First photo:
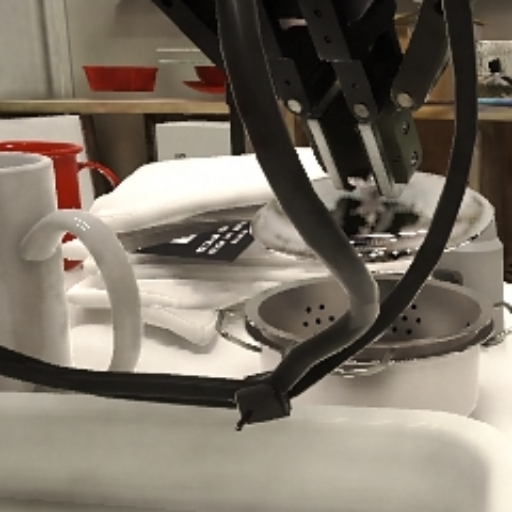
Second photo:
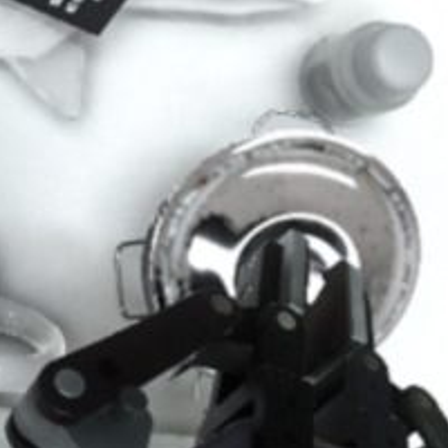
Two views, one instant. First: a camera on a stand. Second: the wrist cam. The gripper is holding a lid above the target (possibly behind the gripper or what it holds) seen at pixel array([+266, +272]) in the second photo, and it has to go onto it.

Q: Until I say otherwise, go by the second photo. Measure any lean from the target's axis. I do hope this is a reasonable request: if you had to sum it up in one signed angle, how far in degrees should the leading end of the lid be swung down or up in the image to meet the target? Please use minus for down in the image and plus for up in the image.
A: -10°
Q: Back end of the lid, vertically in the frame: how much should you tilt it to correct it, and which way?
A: 10°, up
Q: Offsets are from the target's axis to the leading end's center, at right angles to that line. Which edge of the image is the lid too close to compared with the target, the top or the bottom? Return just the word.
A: top
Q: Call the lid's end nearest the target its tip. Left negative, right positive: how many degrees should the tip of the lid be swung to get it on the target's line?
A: -4°
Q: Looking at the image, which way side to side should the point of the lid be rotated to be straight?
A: Left
